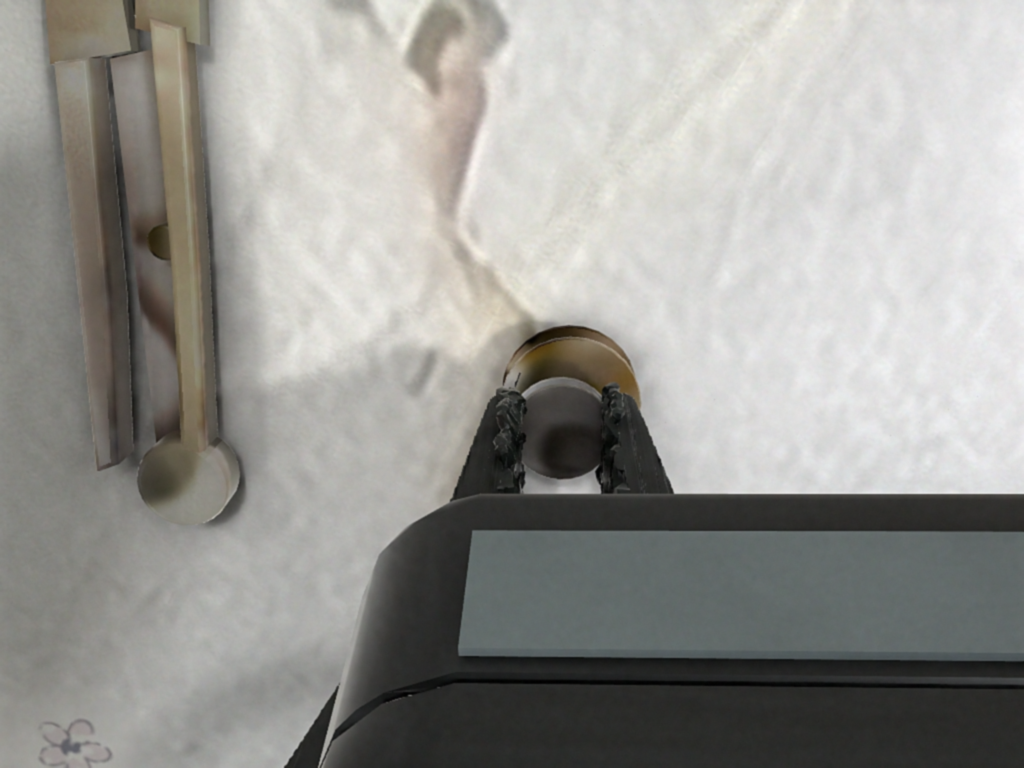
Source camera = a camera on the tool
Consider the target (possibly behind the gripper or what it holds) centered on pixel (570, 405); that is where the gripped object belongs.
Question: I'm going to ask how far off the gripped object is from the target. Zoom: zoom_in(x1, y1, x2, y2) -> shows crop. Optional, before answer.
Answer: zoom_in(420, 280, 690, 550)
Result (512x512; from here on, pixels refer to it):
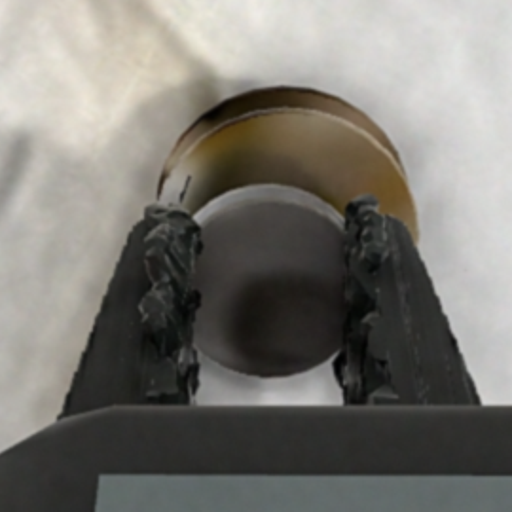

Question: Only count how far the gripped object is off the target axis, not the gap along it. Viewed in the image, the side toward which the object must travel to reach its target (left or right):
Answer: Right

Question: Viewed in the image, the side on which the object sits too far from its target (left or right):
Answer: Left

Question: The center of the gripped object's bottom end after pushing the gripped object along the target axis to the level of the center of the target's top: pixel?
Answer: (267, 267)

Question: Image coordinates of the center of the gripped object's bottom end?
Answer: (267, 272)

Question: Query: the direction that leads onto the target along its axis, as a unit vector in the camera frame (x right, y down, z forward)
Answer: [0.03, -0.32, 0.95]

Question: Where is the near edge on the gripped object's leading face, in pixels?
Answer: (259, 182)

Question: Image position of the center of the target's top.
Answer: (286, 238)

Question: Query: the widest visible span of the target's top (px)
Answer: 266 px

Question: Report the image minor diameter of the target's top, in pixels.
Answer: 249 px

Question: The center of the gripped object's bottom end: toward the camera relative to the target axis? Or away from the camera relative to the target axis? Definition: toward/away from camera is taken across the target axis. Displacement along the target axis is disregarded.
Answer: away

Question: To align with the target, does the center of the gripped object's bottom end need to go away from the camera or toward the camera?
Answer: toward

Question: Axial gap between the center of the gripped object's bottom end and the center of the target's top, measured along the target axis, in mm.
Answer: 1.3 mm

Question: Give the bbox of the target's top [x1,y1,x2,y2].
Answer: [153, 111, 418, 360]

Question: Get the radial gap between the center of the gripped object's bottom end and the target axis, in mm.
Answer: 3.2 mm
